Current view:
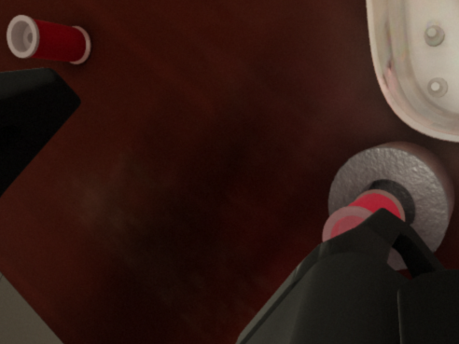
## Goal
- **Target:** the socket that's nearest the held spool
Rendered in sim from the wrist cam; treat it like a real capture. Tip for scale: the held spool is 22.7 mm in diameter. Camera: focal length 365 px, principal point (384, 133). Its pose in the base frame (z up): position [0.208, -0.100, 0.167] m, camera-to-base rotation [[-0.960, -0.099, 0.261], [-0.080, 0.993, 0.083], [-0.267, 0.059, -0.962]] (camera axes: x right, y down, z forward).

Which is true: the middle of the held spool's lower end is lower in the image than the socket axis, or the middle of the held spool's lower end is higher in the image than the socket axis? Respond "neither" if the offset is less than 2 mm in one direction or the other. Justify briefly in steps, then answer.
Leading end at (377, 216), socket at (385, 209)
Gap along the axis ≈ 1.6 mm
Pushed straight in, it lands at (379, 215)
Its miss has a component of 7.0 px toward the bottom of the picture
Scale that way ≈ 2.44 px/mm
Offset = 7.0 / 2.44 = 2.9 mm
So: lower

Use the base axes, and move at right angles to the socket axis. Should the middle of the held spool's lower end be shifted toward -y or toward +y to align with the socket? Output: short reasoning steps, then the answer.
Move to the right ≈ 2.7 mm, along [-1.00, -0.08, 0.00]
Move toward the bottom of the picture ≈ -2.9 mm, along [-0.08, 1.00, 0.00]
y: 2.7 × -0.08 + -2.9 × 1.0 = -3.1 mm
So: -y

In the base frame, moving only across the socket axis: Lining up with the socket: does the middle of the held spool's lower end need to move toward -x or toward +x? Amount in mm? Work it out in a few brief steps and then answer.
Move to the right ≈ 2.7 mm, along [-1.00, -0.08, 0.00]
Move toward the bottom of the picture ≈ -2.9 mm, along [-0.08, 1.00, 0.00]
x: 2.7 × -1.0 + -2.9 × -0.08 = -2.5 mm
So: -x, 2.5 mm

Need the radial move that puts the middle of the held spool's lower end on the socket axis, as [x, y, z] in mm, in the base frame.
[-2.4, -3.1, 0.0]

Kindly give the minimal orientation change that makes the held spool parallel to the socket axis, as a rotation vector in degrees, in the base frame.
[0, 0, 0]

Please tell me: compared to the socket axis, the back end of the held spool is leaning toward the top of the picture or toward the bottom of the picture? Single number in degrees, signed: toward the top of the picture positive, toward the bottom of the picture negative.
0

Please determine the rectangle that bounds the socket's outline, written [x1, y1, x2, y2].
[356, 179, 415, 239]

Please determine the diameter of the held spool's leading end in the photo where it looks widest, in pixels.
58 px

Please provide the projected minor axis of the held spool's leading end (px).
52 px

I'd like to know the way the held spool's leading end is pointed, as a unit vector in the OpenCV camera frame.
[0.27, -0.06, 0.96]

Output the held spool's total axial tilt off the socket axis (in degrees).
0°
